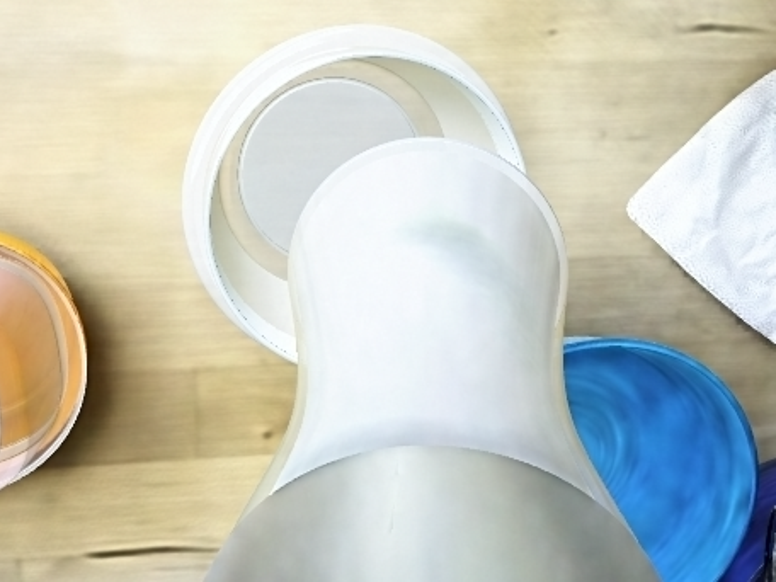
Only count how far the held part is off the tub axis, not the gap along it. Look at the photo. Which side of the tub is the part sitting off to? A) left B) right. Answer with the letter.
B

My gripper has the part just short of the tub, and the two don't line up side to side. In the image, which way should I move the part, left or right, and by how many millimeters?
Left, 5.5 mm

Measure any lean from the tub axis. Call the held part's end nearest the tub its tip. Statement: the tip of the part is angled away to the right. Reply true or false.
true

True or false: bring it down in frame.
False

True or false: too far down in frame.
True

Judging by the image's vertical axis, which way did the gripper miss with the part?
Down
